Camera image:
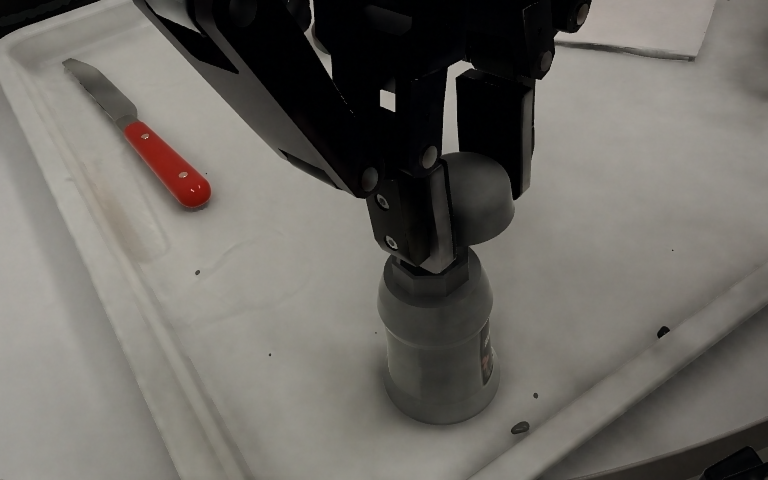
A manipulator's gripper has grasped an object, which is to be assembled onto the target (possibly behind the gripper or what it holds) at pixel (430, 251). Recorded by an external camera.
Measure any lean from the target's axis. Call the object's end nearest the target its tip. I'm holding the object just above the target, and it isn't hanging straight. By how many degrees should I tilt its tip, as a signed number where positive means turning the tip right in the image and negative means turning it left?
-1.8°
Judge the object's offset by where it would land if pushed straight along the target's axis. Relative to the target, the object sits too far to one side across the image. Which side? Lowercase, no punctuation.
right
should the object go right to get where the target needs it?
no
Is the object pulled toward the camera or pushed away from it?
pushed
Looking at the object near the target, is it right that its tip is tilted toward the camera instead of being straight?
Yes
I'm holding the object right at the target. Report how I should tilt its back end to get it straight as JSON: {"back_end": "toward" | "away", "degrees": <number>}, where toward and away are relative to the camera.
{"back_end": "toward", "degrees": 1.5}
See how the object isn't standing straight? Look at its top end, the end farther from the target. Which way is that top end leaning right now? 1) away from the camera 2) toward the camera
1
